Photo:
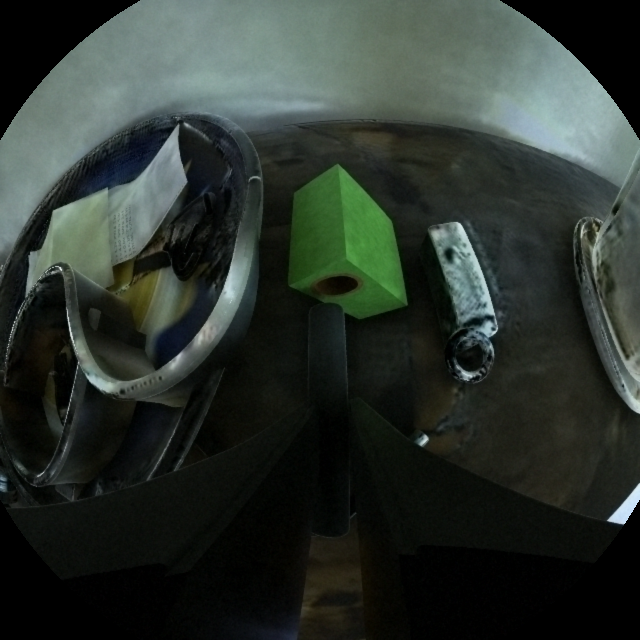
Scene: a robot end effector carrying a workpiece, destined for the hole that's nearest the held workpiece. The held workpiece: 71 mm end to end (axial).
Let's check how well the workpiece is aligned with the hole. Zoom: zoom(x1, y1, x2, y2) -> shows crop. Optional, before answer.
zoom(180, 230, 440, 490)
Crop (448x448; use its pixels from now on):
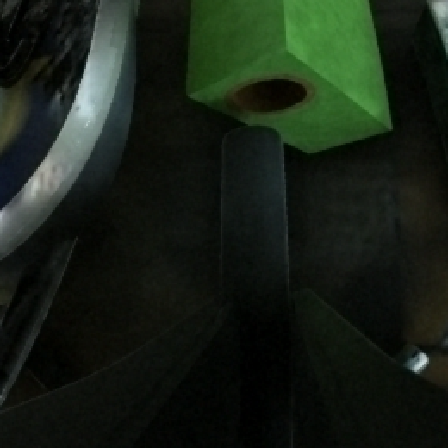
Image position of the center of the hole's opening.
(269, 96)
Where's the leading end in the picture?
(252, 132)
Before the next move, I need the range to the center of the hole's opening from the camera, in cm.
8.1 cm
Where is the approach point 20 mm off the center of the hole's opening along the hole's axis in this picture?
(273, 202)
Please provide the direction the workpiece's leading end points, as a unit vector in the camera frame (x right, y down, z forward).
[-0.01, -0.94, 0.35]
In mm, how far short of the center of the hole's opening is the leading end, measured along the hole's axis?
6 mm
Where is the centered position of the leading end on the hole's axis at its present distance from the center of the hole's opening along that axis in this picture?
(270, 125)
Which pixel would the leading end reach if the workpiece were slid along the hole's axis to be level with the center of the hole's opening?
(251, 104)
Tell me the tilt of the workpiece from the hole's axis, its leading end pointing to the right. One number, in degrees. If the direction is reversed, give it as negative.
0.1
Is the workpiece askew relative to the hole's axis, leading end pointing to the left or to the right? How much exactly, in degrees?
Right, 0.1°
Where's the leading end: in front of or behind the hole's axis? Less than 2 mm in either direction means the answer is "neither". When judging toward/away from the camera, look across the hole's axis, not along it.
Behind
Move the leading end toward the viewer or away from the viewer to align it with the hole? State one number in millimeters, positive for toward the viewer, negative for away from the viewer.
3
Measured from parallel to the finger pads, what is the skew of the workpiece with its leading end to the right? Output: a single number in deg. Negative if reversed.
0.5
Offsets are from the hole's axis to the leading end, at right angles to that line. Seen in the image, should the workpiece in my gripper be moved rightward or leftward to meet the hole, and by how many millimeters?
Rightward, 3 mm
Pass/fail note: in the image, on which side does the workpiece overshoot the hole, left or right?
Left
